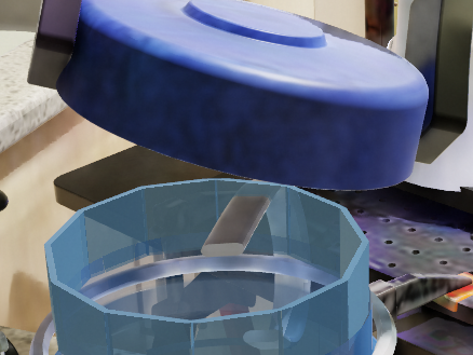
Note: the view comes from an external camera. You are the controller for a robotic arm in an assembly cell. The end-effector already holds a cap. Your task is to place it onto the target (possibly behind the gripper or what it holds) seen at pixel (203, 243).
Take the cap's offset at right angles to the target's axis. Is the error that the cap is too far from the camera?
Yes

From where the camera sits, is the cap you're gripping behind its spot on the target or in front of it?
Behind

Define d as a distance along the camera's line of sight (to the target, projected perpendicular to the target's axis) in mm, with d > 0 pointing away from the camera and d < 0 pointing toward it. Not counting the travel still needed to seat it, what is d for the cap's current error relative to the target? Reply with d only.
5.9

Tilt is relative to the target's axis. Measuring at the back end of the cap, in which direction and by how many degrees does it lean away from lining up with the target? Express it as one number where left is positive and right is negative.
-16°

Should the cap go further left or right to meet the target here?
left

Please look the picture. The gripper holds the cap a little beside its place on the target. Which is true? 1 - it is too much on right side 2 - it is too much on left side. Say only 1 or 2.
1

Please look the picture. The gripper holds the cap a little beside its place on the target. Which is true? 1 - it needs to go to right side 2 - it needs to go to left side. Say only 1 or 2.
2

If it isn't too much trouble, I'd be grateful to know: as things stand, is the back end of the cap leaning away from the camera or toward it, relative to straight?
Away

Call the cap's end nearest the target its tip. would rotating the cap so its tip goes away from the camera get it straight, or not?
yes

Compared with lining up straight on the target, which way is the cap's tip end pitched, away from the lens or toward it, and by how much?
Toward the lens, 4°
